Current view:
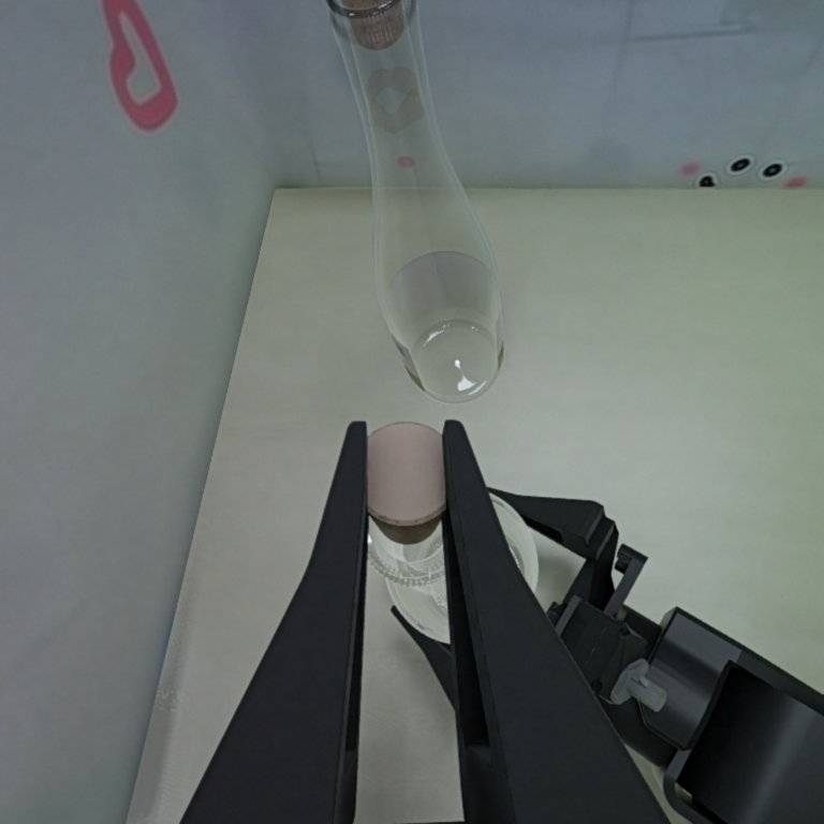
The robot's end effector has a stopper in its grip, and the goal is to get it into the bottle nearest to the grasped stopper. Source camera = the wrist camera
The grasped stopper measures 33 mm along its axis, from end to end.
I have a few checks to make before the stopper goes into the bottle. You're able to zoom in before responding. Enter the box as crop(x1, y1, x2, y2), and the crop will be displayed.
crop(300, 430, 490, 620)
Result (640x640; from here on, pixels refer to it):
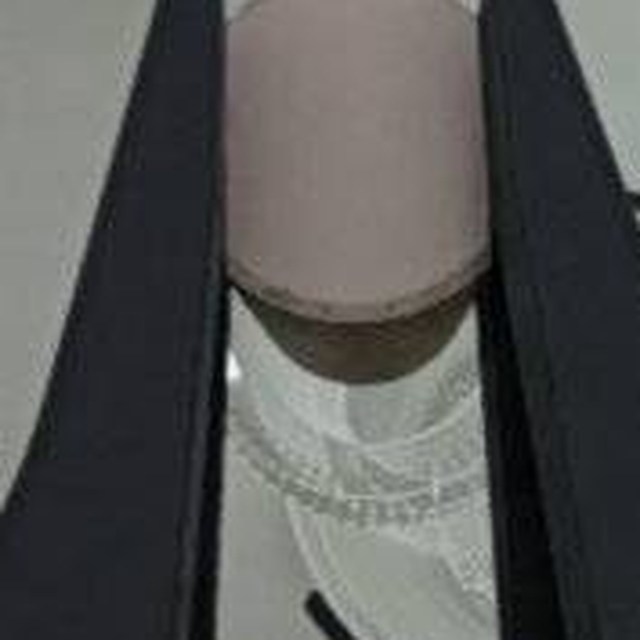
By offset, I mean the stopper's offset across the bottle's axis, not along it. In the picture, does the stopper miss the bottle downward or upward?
It misses upward in the picture.
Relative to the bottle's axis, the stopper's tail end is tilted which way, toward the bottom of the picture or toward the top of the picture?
Up
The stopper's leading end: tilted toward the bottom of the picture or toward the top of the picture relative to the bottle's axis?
Down
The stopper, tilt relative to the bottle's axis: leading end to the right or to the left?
Left
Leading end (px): [362, 278]
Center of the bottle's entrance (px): [367, 307]
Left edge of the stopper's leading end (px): [251, 277]
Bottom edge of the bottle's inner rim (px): [367, 456]
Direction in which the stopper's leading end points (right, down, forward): [0.01, 0.42, 0.91]
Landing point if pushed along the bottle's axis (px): [366, 283]
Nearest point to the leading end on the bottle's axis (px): [362, 303]
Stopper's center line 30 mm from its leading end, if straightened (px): [283, 207]
